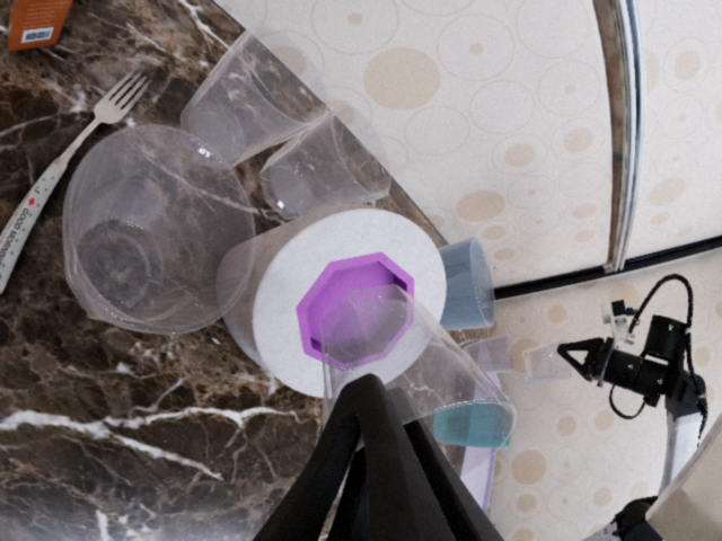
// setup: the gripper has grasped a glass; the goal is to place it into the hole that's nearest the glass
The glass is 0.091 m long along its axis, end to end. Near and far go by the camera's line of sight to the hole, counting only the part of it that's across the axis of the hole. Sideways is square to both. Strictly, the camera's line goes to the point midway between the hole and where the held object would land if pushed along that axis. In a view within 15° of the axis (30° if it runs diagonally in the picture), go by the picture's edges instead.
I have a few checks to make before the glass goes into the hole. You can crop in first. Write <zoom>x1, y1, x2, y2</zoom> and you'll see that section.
<zoom>260, 240, 490, 470</zoom>
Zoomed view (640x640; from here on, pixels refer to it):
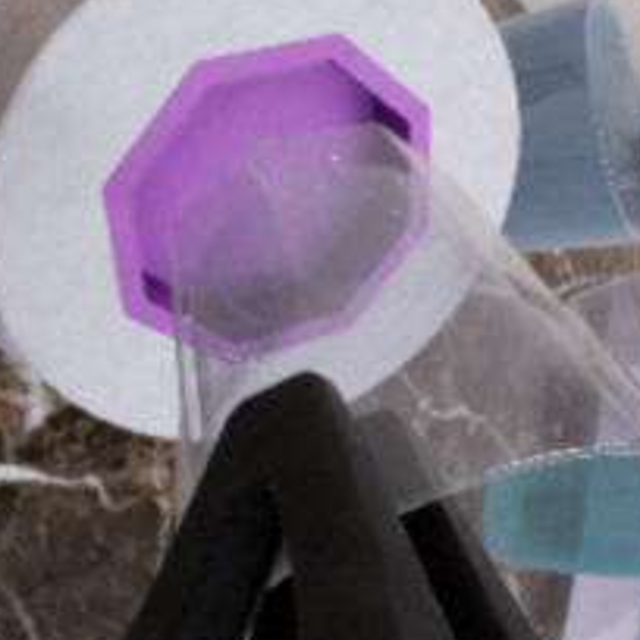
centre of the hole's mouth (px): [281, 210]
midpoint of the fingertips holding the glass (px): [323, 420]
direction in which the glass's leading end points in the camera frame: [-0.23, -0.48, 0.85]
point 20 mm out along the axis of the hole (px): [319, 252]
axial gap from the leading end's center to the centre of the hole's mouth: 12 mm
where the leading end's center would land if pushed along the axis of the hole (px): [292, 224]
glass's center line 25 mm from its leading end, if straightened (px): [370, 309]
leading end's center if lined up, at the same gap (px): [304, 235]
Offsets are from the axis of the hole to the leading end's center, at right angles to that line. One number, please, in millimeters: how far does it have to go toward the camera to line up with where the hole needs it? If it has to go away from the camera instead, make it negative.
+5 mm
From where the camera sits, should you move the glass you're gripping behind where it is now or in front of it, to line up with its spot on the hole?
In front
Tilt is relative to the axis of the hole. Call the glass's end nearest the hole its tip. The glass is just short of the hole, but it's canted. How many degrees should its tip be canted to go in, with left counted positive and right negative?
+13°
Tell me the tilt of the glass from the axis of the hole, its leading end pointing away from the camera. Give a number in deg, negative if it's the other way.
-2
